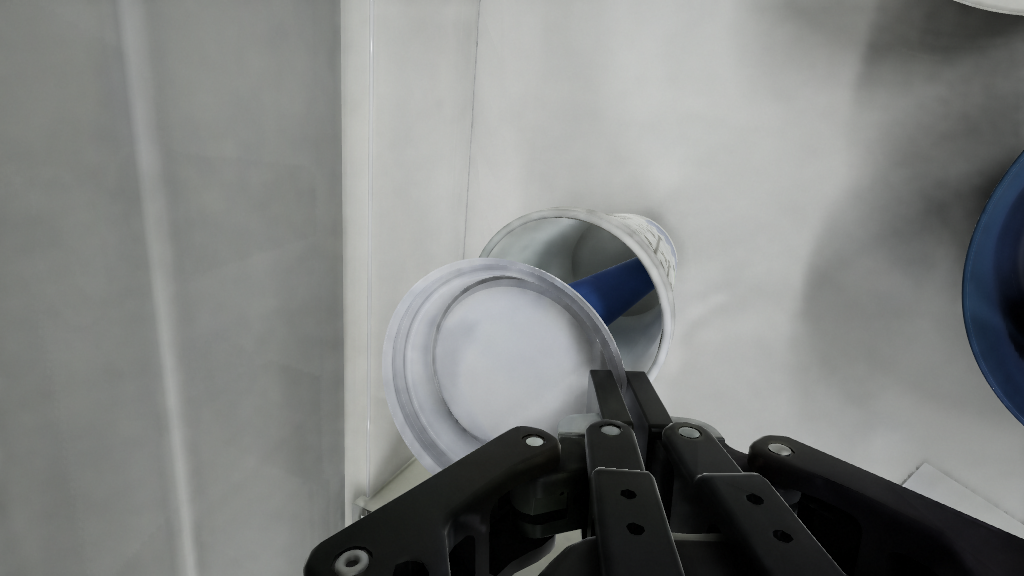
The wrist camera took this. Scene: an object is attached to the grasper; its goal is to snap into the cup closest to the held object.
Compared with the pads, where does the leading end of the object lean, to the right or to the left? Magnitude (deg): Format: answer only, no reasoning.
Right, 21 deg
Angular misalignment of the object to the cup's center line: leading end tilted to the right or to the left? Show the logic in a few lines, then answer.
Leading end at (515,370)
20 mm back along its center line: (494,390)
If it were straight, that would be at (491,392)
The difference has a component of 2.9 px to the right
At about 2.65 px/mm, that's 2.9 / 2.65 = 1.1 mm
Its tail end leans asin(1.1 / 20) = 3° that way, so its leading end points to the left
Answer: Left
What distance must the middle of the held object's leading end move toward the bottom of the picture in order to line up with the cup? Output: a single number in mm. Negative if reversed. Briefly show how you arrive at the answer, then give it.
Leading end at (515,370), cup at (560,315)
Gap along the axis ≈ 32.9 mm
Pushed straight in, it lands at (547,342)
Its miss has a component of 28.4 px toward the bottom of the picture
Scale that way ≈ 2.21 px/mm
Offset = 28.4 / 2.21 = 12.9 mm
Answer: -12.9
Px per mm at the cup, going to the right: 2.3
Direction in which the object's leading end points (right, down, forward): [0.38, -0.19, 0.91]
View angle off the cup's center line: 26 deg
